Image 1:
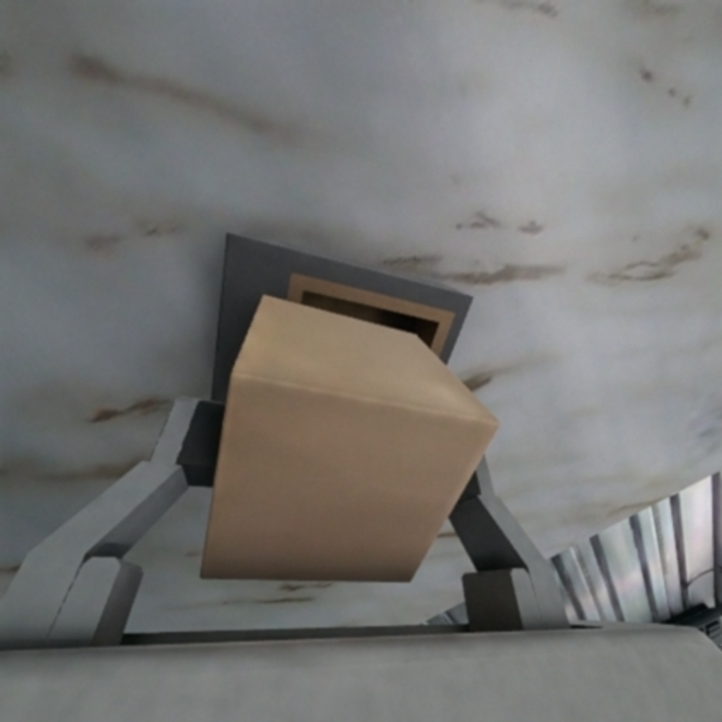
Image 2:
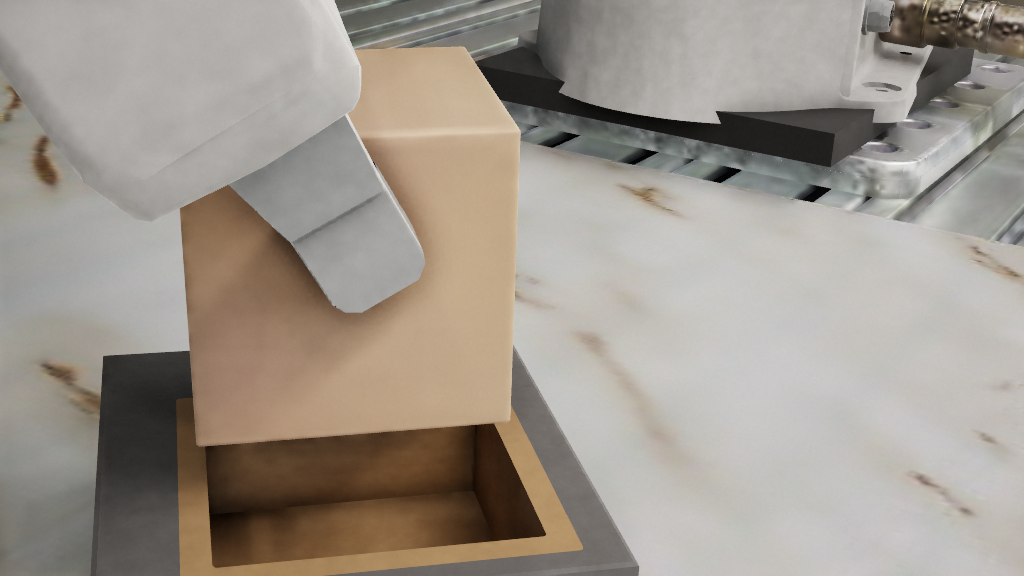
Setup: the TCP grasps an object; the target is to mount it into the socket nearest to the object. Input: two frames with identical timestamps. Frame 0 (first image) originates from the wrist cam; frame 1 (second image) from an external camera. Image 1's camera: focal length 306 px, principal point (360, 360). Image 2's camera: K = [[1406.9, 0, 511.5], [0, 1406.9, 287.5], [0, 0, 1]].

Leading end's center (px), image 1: (325, 383)
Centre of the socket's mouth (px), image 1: (357, 370)
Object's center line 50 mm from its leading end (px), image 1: (335, 474)
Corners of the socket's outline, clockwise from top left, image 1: (303, 289), (440, 321), (399, 432), (279, 416)
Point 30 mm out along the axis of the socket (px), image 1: (368, 403)
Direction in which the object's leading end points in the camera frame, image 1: [-0.16, -0.42, 0.89]
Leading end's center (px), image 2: (343, 364)
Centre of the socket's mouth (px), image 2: (361, 467)
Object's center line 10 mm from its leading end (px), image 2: (342, 321)
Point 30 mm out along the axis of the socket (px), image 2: (361, 333)
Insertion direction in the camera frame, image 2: [-0.04, 0.92, 0.38]
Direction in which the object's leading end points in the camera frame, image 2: [-0.02, 0.91, 0.40]
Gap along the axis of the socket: 15.9 mm
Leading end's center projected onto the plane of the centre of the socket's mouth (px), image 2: (343, 431)
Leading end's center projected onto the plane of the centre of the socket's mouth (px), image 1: (324, 367)

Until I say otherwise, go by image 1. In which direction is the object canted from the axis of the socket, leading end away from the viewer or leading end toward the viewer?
Toward

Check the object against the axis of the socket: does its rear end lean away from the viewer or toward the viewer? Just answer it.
Away

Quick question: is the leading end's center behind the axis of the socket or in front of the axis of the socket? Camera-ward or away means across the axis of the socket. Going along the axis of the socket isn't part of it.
In front

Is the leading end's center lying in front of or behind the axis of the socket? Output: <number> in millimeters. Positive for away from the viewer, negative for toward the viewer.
-5.0

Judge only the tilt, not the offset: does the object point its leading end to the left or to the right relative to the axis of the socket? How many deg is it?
0°

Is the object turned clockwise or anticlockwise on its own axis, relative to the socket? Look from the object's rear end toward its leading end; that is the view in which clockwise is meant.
Clockwise

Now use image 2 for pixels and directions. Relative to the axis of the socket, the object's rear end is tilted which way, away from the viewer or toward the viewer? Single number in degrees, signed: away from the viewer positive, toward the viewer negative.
-1
